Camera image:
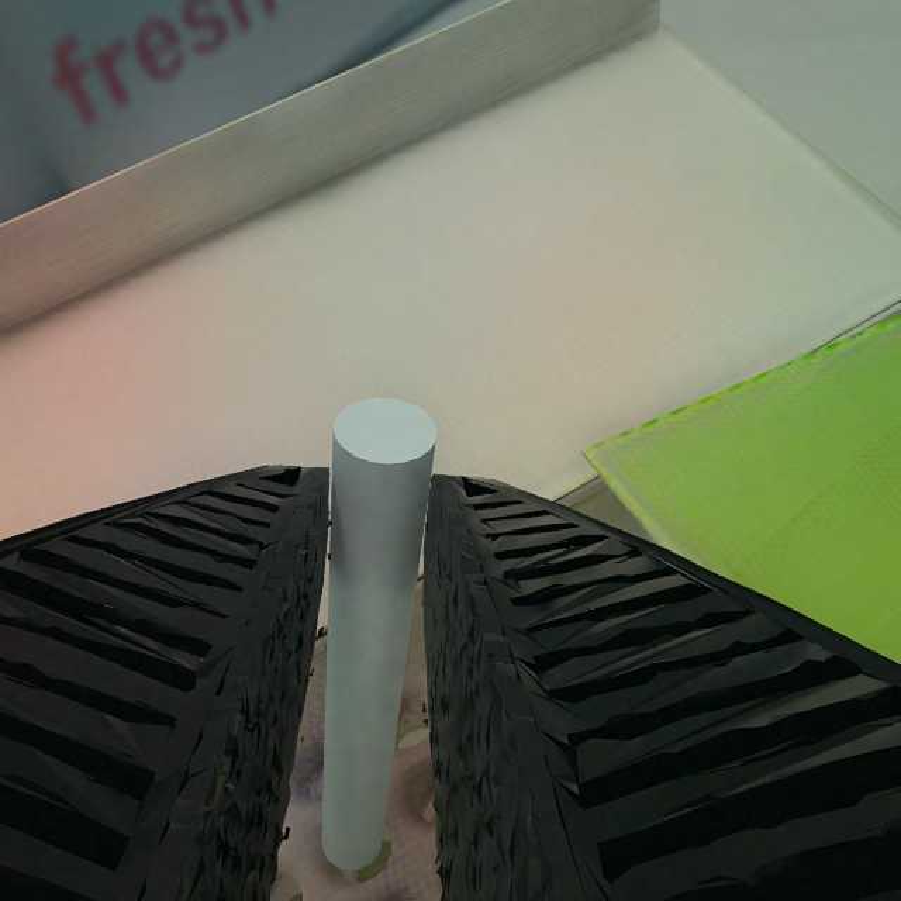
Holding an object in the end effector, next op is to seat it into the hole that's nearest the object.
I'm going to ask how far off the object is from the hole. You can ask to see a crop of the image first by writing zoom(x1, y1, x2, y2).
zoom(160, 651, 410, 901)
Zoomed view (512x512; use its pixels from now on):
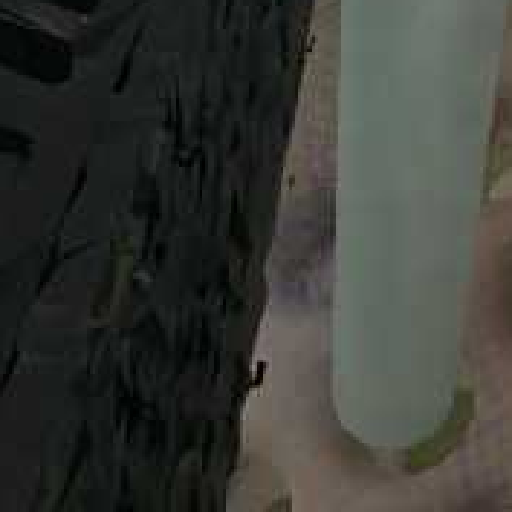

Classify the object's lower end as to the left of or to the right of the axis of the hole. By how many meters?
0.0002 m left

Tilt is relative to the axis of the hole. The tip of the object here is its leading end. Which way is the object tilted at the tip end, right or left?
Left

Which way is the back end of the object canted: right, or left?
It's canted right.

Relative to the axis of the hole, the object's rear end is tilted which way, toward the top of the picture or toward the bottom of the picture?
Up

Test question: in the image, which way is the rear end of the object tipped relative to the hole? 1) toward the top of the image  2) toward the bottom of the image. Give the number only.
1

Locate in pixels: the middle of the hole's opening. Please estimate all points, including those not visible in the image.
(409, 402)

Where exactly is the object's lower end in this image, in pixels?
(393, 392)

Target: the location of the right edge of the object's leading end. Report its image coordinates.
(454, 397)

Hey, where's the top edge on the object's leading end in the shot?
(396, 334)

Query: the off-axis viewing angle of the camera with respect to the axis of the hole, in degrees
15

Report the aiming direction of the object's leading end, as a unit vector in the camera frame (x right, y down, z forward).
[-0.11, 0.76, 0.64]

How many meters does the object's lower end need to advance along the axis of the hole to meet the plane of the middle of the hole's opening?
0.0045 m

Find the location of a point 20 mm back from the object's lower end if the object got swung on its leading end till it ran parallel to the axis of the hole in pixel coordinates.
(321, 321)

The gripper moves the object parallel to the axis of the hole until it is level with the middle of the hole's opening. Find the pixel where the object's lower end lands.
(406, 405)

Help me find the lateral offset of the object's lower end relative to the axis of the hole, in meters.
0.0003
